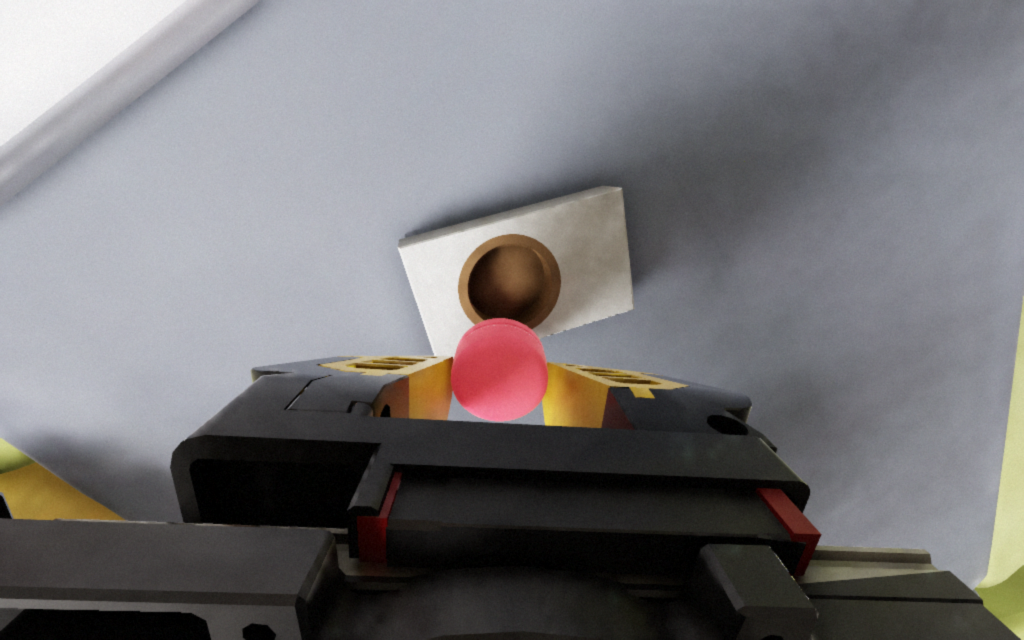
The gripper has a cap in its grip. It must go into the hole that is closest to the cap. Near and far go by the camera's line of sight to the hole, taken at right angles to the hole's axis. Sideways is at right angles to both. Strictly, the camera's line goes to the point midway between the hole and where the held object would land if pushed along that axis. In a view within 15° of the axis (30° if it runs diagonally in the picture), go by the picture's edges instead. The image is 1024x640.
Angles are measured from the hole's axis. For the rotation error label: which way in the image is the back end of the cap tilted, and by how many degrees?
Left, 12°

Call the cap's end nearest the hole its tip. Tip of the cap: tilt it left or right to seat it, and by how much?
Left by 12°

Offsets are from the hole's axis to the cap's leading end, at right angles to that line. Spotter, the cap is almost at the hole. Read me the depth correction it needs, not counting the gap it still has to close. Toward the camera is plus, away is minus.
+15 mm

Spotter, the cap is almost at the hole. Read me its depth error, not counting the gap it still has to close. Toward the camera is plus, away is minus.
-15 mm

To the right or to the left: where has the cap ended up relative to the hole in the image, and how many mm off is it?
To the left, 17 mm

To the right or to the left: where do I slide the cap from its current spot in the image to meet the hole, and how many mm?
To the right, 17 mm
